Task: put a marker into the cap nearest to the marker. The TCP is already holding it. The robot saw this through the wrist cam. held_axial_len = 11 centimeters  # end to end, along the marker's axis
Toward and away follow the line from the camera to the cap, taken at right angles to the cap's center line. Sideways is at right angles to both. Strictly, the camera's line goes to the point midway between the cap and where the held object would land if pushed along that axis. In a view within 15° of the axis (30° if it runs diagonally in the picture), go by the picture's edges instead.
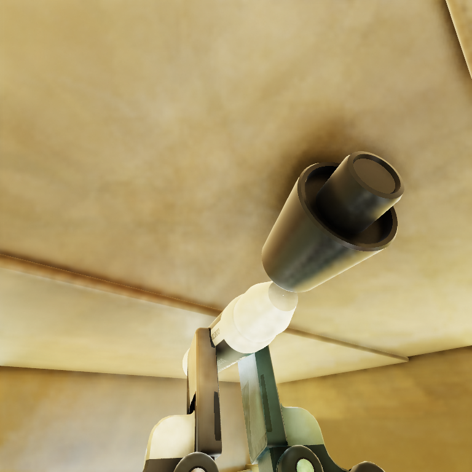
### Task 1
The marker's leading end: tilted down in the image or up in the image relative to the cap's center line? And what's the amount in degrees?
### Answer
Down, 1°

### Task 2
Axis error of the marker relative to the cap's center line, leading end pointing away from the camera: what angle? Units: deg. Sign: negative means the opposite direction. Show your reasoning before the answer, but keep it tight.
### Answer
Leading end at (283,295)
50 mm back along its center line: (227,339)
If it were straight, that would be at (231,339)
The difference has a component of 2.7 px closer to the camera
At about 2.52 px/mm, that's 2.7 / 2.52 = 1.1 mm
Its tail end leans asin(1.1 / 50) = 1° that way, so its leading end points farther from the camera
=> +1

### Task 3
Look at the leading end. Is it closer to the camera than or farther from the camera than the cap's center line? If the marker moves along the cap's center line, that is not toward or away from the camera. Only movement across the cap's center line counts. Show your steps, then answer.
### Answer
Leading end at (283,295), cap at (291,262)
Gap along the axis ≈ 6.2 mm
Pushed straight in, it lands at (294,285)
Its miss has a component of 14.2 px closer to the camera
Scale that way ≈ 3.46 px/mm
Offset = 14.2 / 3.46 = 4.1 mm
=> Closer

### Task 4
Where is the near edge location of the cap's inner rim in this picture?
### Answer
(272,279)

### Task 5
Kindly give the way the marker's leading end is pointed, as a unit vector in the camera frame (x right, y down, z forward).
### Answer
[0.29, -0.52, -0.80]

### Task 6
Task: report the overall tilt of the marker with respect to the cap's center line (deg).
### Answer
2°
